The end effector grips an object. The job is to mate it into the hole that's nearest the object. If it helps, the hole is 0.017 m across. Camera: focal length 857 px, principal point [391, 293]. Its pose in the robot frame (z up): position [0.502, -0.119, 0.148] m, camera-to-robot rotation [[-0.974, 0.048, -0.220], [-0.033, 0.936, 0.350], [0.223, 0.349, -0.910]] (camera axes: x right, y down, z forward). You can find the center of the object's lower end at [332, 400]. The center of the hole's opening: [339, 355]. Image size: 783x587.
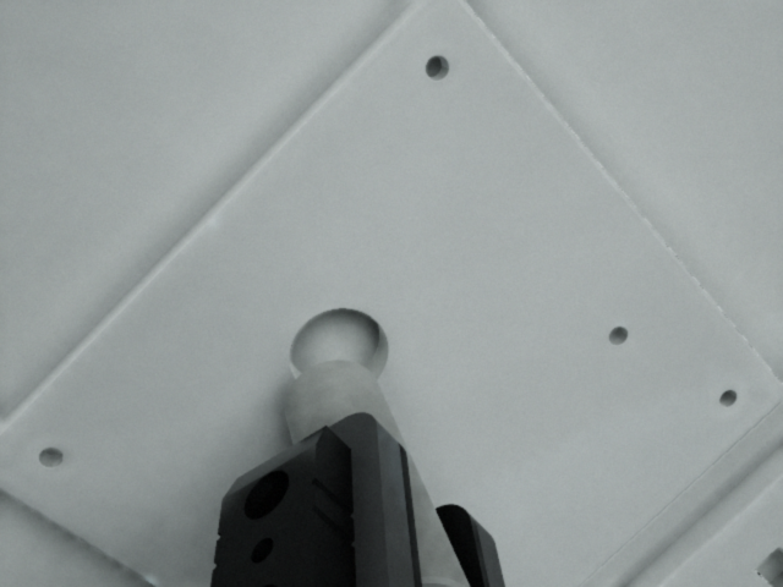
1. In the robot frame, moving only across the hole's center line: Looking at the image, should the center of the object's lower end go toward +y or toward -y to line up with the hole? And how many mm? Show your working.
Move to the right ≈ 3.8 mm, along [-0.95, -0.32, 0.00]
Move away from the viewer ≈ -2.9 mm, along [-0.32, 0.95, 0.00]
y: 3.8 × -0.32 + -2.9 × 0.95 = -4.0 mm
Answer: 4.0 mm -y
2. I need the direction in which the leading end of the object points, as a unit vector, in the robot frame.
[0.03, -0.09, -1.00]
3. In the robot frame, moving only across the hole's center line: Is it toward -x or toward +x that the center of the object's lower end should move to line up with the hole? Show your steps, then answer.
Move to the right ≈ 3.8 mm, along [-0.95, -0.32, 0.00]
Move away from the viewer ≈ -2.9 mm, along [-0.32, 0.95, 0.00]
x: 3.8 × -0.95 + -2.9 × -0.32 = -2.7 mm
Answer: -x
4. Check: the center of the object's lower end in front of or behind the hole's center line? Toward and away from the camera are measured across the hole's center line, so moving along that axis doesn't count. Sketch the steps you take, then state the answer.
Leading end at [332, 400], hole at [339, 355]
Gap along the axis ≈ 8.9 mm
Pushed straight in, it lands at [324, 377]
Its miss has a component of 14.9 px away from the viewer
Scale that way ≈ 5.11 px/mm
Offset = 14.9 / 5.11 = 2.9 mm
Answer: Behind
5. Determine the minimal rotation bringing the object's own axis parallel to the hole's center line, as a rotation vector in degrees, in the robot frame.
[5, 2, 0]
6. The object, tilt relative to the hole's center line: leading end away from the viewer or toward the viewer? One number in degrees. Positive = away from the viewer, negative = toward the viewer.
-6
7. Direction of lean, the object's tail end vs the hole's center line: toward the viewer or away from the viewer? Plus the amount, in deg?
6° away
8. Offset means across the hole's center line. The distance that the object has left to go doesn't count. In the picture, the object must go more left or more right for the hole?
More right
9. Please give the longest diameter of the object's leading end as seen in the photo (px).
98
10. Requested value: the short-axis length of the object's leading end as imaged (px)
80
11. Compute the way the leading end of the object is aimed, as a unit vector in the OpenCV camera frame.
[-0.25, -0.43, 0.87]
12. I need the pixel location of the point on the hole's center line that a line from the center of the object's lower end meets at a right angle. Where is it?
[348, 377]
